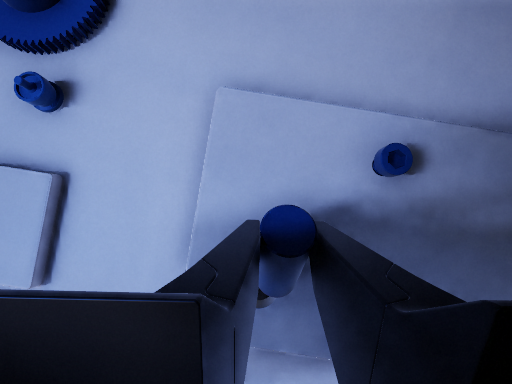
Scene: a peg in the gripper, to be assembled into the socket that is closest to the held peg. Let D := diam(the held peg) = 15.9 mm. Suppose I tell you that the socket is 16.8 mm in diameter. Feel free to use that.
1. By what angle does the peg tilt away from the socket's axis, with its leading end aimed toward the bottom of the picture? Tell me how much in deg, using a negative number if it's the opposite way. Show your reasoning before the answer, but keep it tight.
Leading end at (276, 277)
30 mm back along its center line: (282, 252)
If it were straight, that would be at (282, 294)
The difference has a component of 40.3 px toward the top of the picture
At about 3.19 px/mm, that's 40.3 / 3.19 = 12.6 mm
Its rear end leans asin(12.6 / 30) = 25° that way, so its leading end points toward the bottom of the picture
=> +25
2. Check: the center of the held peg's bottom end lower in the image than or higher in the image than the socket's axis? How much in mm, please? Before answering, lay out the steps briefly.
Leading end at (276, 277), socket at (258, 287)
Gap along the axis ≈ 6.3 mm
Pushed straight in, it lands at (275, 274)
Its miss has a component of 12.6 px toward the top of the picture
Scale that way ≈ 2.46 px/mm
Offset = 12.6 / 2.46 = 5.1 mm
=> Higher, 5.1 mm
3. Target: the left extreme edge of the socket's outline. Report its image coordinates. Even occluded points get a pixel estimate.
(237, 287)
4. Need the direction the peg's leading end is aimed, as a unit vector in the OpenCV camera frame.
[-0.02, 0.48, 0.88]
